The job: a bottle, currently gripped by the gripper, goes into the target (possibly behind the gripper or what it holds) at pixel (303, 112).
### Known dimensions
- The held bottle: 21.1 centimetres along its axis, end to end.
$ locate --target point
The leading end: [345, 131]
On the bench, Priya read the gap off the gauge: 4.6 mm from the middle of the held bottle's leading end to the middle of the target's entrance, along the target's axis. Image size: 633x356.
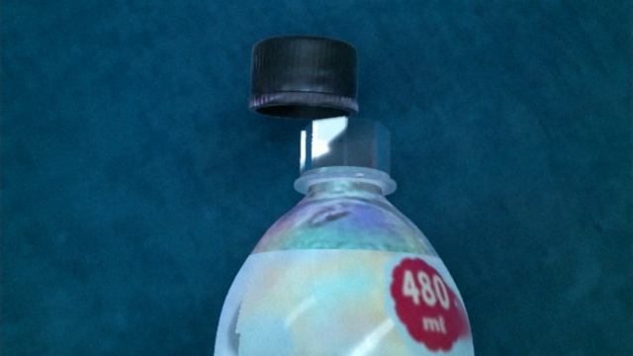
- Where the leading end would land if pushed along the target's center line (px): [346, 115]
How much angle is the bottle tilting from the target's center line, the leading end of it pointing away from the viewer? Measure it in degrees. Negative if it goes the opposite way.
12
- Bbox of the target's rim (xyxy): [255, 104, 350, 118]
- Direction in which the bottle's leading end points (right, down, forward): [0.02, -0.97, 0.24]
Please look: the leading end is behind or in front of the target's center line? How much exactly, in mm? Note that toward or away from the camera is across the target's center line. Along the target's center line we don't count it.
5 mm behind
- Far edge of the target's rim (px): [304, 118]
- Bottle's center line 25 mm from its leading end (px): [344, 215]
